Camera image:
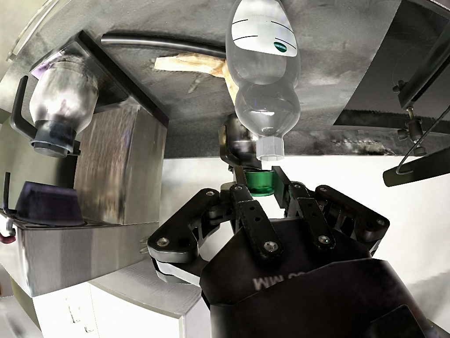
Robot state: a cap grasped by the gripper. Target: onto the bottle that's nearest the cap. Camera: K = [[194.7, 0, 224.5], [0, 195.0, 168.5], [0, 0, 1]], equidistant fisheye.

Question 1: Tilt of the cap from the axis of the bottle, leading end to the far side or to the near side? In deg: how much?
14 deg to the near side
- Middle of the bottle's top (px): x=270, y=158
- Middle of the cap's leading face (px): x=257, y=170
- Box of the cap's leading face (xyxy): [240, 169, 274, 172]
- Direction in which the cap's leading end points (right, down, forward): [-0.02, -1.00, -0.05]
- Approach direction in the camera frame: [0.04, -0.98, 0.19]
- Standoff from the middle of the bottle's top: 0.0112 m
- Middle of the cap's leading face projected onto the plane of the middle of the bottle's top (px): x=257, y=158
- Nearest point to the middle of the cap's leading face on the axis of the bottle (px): x=270, y=170
